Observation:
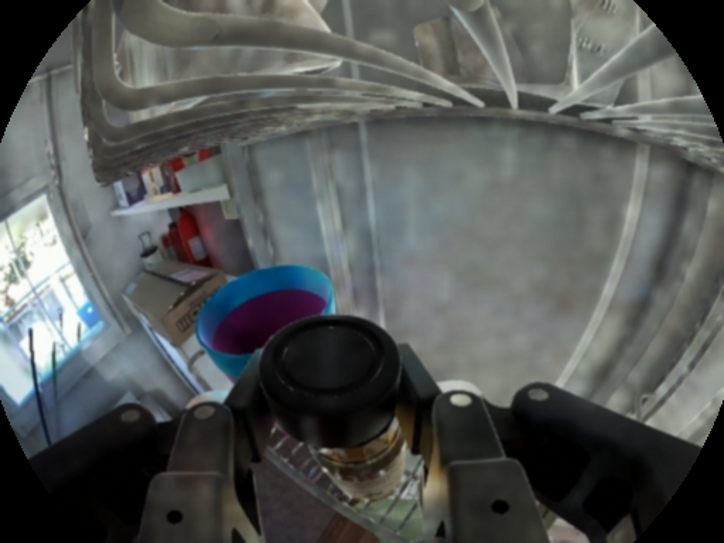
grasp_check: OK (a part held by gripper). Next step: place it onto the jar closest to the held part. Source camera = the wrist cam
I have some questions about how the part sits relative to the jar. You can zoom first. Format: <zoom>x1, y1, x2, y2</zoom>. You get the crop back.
<zoom>220, 310, 430, 520</zoom>
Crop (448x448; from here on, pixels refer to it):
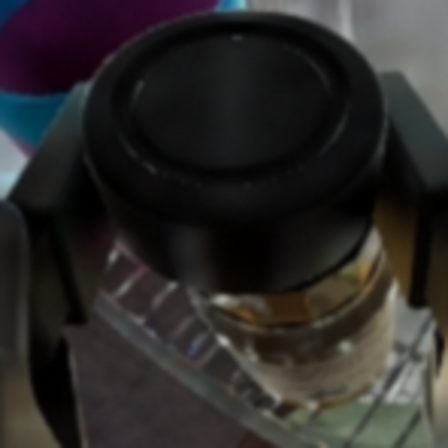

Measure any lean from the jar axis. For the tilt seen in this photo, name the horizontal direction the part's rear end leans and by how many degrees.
Right, 7°

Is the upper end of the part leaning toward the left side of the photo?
No

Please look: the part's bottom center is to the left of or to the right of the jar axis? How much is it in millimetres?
3.2 mm left

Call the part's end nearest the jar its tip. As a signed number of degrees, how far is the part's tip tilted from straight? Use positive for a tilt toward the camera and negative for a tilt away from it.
+3°

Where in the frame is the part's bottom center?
(241, 178)

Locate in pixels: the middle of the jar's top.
(268, 196)

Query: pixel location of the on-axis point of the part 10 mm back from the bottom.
(236, 138)

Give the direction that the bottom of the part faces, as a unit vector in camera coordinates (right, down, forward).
[0.01, 0.90, 0.44]

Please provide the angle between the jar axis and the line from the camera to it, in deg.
32

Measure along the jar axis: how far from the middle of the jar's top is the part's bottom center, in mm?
7.0 mm

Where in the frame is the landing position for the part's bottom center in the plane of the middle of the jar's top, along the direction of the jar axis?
(249, 199)

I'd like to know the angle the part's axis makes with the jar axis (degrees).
7
